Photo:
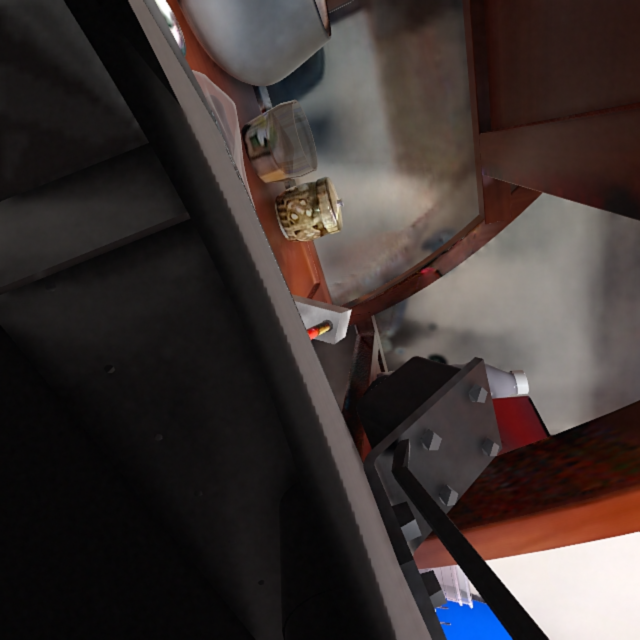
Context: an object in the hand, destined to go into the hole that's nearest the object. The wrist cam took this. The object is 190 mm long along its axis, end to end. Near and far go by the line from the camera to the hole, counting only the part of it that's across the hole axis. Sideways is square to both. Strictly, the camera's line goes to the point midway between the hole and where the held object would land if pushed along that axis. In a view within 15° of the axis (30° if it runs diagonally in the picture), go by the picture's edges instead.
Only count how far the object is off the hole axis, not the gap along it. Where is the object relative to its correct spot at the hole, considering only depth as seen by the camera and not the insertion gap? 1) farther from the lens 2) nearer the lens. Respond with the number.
2
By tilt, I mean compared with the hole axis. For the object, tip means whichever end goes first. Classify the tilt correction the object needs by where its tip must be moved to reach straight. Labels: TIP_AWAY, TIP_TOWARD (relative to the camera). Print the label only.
TIP_AWAY
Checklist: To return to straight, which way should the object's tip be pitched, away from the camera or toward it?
The tip should be pitched 9° away from the camera.
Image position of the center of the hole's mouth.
[327, 325]
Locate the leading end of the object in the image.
[326, 325]
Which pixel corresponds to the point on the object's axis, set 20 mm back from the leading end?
[314, 331]
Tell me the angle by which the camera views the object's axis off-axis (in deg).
27 deg
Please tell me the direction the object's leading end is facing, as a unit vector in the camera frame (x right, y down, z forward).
[0.42, -0.19, 0.89]
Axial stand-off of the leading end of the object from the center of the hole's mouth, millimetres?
Unclear at this size: roughly 6 to 31 mm. A closer look would help.
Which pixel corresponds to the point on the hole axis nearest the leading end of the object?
[321, 328]
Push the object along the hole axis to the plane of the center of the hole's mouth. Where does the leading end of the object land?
[331, 323]
